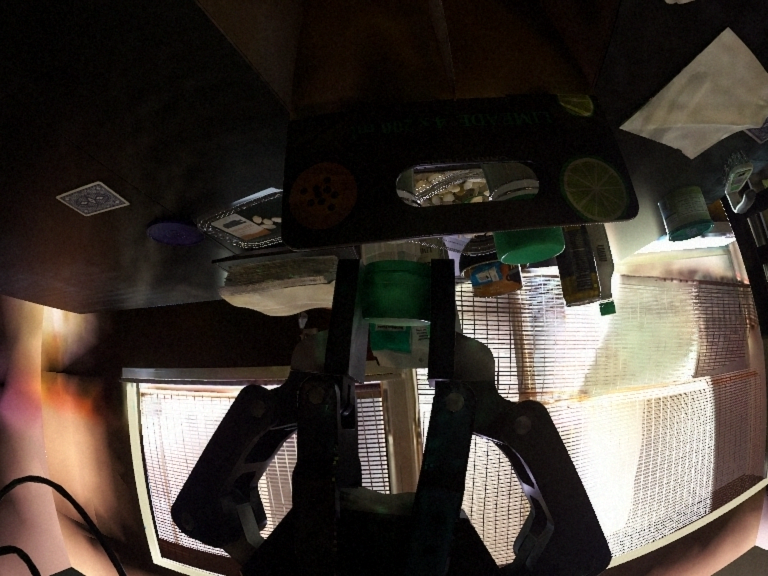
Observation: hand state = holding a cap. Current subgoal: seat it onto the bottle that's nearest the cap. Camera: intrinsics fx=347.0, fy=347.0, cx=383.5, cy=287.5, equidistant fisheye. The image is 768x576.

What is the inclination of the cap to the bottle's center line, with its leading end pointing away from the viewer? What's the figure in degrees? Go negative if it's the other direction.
-1
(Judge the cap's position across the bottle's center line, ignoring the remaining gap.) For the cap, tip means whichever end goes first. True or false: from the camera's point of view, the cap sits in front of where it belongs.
False
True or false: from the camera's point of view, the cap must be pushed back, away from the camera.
False
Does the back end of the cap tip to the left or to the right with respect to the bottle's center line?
Left
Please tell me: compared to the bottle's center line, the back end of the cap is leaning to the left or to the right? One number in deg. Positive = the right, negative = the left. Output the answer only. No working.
-7
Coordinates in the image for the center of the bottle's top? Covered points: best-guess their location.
(390, 259)
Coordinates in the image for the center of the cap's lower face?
(399, 269)
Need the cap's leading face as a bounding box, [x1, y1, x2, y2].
[363, 259, 436, 278]
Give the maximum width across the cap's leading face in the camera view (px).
72 px
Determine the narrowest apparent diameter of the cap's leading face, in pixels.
19 px
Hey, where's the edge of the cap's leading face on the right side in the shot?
(436, 271)
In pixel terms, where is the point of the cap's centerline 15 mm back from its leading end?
(397, 312)
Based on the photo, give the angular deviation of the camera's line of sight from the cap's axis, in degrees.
75°
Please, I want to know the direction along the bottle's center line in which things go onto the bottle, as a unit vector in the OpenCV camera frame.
[-0.08, -0.97, 0.22]
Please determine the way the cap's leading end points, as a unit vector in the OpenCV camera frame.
[0.05, -0.98, 0.21]
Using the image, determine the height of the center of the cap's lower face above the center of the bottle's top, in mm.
3 mm
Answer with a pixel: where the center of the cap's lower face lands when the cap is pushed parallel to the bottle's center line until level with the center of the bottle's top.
(398, 260)
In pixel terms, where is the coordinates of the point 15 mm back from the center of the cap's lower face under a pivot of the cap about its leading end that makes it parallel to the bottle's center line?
(403, 312)
